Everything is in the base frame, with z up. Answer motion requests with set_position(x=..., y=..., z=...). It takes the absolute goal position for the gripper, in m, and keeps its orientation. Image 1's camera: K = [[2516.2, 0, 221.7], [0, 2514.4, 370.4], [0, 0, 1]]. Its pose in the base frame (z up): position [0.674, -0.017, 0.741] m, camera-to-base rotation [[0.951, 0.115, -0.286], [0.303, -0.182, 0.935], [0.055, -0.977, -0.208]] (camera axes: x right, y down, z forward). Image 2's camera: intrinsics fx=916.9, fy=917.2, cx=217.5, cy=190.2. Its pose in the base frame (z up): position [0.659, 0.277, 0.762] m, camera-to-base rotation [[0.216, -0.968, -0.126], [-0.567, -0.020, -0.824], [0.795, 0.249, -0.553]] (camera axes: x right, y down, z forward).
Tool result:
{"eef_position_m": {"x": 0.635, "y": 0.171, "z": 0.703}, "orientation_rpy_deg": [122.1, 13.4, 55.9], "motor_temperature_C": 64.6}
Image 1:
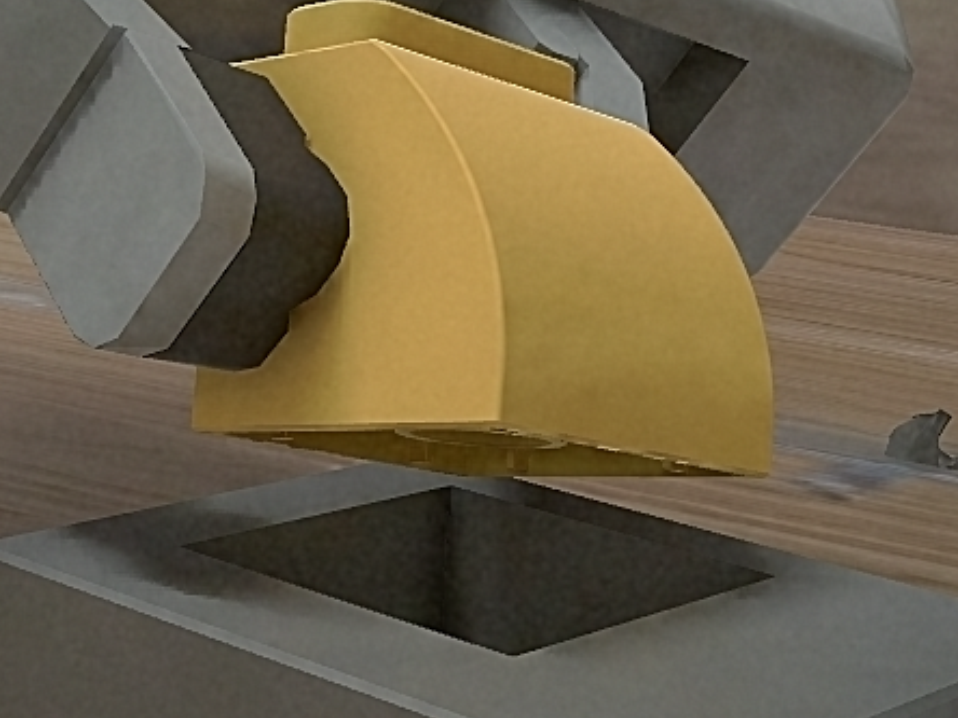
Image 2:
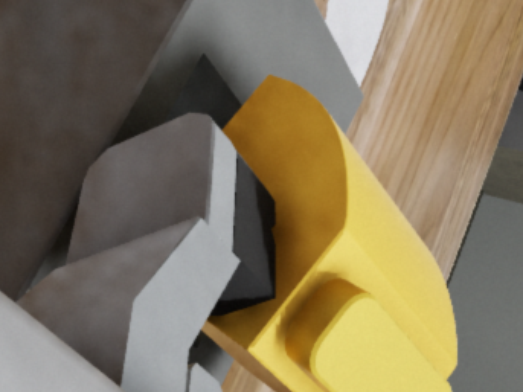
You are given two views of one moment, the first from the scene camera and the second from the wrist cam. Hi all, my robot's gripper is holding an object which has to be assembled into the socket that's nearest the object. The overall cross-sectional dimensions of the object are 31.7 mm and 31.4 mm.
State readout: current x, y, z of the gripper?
{"x": 0.635, "y": 0.171, "z": 0.703}
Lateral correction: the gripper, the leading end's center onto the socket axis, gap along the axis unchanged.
set_position(x=0.635, y=0.173, z=0.703)
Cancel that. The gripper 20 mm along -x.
set_position(x=0.615, y=0.171, z=0.703)
